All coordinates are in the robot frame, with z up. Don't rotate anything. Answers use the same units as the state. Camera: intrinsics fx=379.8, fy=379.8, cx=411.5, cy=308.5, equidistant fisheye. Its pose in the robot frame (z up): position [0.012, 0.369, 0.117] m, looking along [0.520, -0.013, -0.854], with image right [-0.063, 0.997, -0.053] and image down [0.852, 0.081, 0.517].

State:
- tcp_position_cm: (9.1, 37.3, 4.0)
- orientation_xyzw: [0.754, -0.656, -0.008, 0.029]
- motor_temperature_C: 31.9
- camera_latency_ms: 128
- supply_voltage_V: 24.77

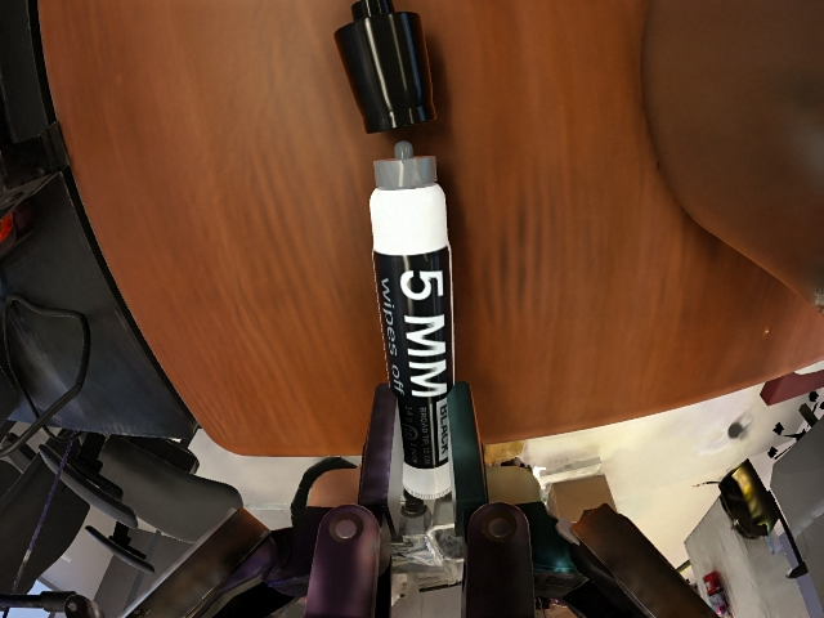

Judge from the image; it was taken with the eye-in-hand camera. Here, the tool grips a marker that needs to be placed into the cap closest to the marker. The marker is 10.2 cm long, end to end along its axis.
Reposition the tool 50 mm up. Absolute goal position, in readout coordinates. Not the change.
(9.1, 37.3, 9.0)
